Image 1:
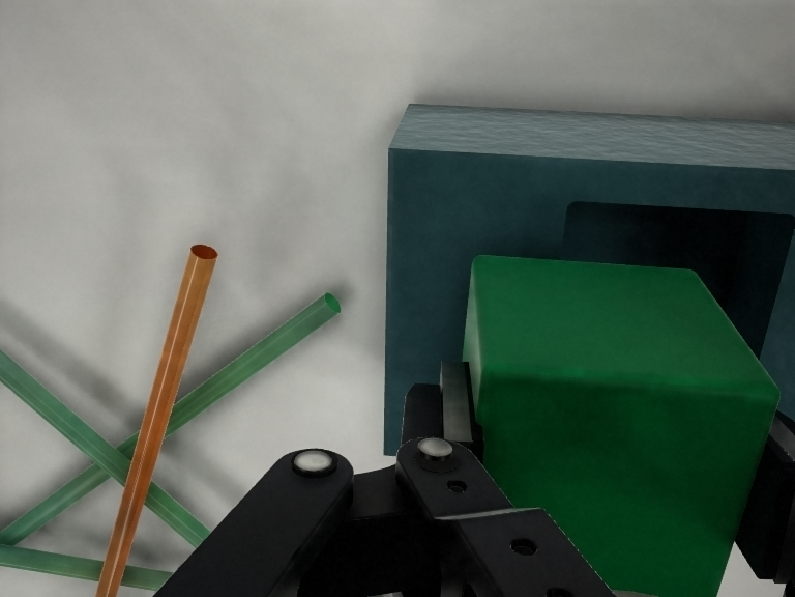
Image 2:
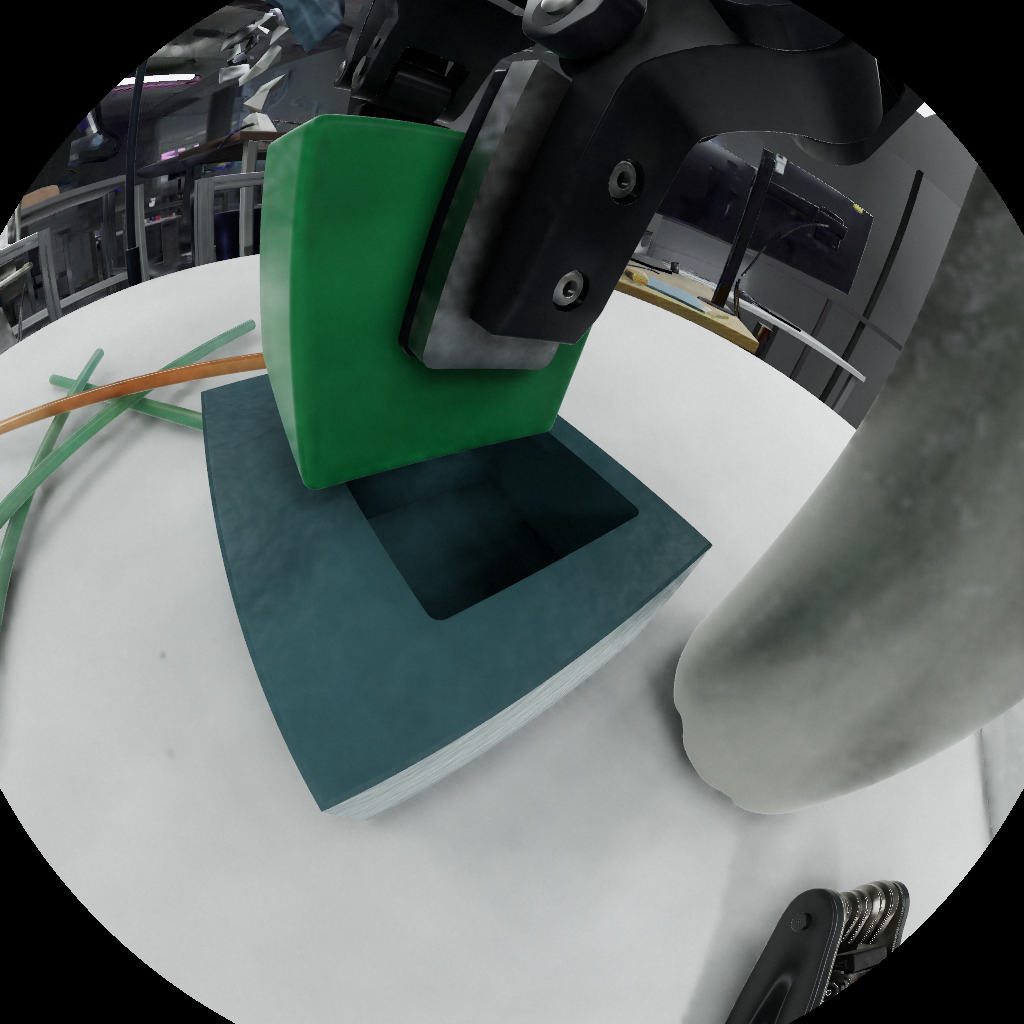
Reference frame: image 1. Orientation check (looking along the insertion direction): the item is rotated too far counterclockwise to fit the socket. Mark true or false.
False

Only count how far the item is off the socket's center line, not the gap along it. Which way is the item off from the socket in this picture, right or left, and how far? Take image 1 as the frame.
Left, 23.7 mm

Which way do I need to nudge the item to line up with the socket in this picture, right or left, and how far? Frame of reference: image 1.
Right, 23.7 mm

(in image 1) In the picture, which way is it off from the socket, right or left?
left

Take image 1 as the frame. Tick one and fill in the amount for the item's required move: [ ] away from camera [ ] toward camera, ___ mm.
Toward camera, 1.0 mm

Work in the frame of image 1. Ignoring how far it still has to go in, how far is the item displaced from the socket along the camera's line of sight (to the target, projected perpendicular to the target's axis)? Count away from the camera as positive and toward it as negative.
+1.0 mm

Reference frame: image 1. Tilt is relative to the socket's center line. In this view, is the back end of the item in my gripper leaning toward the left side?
No
